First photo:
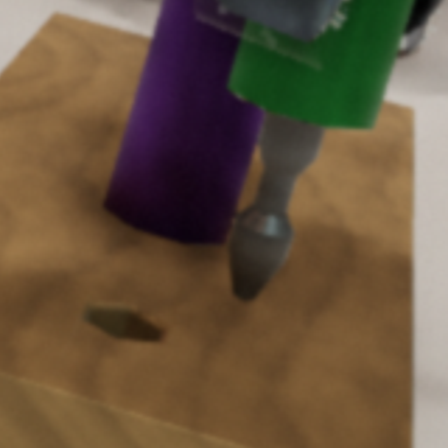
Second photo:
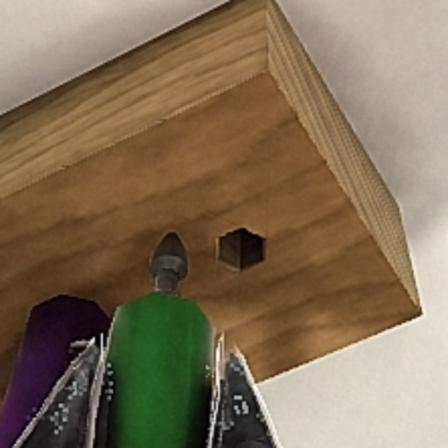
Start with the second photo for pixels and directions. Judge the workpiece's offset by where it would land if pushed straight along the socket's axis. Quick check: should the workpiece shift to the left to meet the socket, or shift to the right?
It should shift to the right.
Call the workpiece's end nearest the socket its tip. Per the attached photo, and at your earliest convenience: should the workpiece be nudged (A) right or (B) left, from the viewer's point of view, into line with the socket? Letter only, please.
A
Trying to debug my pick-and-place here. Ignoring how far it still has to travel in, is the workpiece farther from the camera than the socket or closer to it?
Closer
